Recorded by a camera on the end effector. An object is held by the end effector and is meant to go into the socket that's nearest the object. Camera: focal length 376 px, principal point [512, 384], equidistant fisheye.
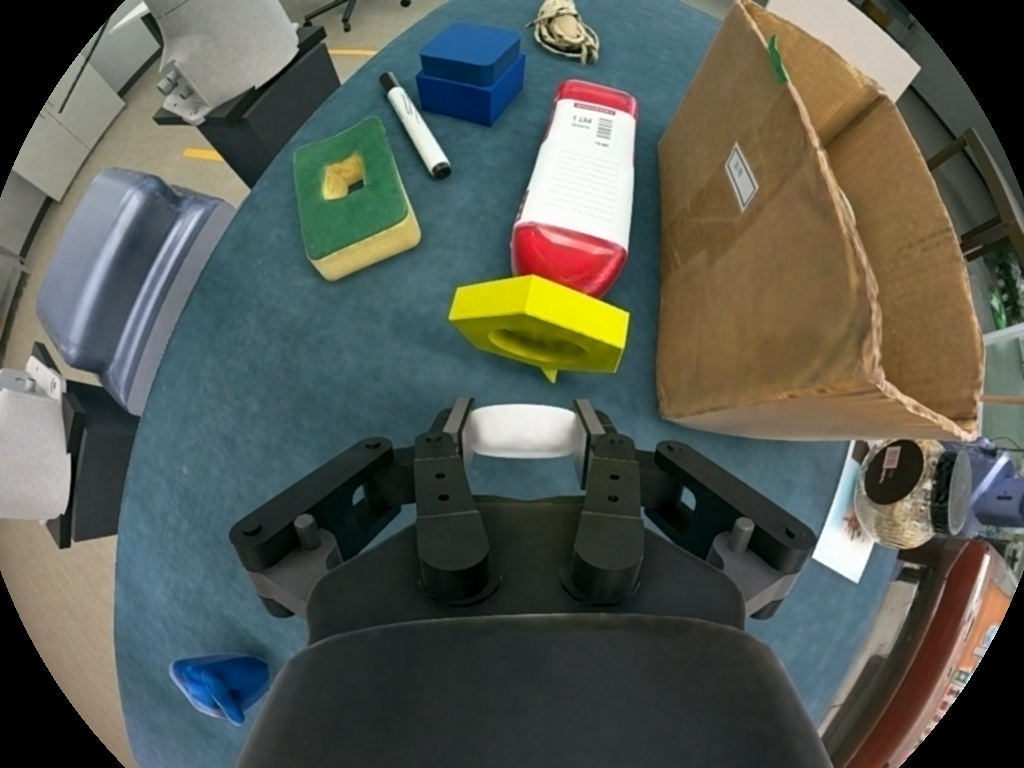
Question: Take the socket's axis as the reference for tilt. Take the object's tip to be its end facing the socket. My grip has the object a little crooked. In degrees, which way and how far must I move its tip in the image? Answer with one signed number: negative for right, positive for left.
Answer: -11°
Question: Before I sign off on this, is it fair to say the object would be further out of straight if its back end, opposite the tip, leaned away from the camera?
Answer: No
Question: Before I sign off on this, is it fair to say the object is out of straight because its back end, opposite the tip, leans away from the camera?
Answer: No
